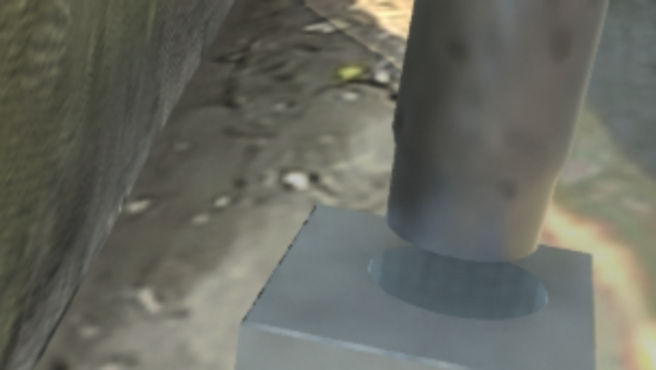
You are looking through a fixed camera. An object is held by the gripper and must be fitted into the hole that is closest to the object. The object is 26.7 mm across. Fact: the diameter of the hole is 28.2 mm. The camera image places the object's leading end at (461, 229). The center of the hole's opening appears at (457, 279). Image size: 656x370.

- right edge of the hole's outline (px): (548, 296)
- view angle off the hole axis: 68°
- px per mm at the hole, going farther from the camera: 2.4
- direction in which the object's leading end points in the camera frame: [-0.11, 0.89, 0.45]
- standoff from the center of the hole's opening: 7.8 mm
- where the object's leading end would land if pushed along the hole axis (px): (452, 274)
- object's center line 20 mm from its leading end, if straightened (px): (485, 105)
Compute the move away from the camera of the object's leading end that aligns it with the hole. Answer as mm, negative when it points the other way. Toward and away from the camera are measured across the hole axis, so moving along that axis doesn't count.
-1.9
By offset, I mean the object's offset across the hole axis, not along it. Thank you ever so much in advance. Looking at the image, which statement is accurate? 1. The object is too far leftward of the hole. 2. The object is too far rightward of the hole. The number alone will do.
1
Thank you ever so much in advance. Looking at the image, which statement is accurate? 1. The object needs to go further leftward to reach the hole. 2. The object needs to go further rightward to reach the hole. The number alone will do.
2
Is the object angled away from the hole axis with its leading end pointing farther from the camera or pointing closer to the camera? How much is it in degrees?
1° farther
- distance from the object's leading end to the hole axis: 2.1 mm
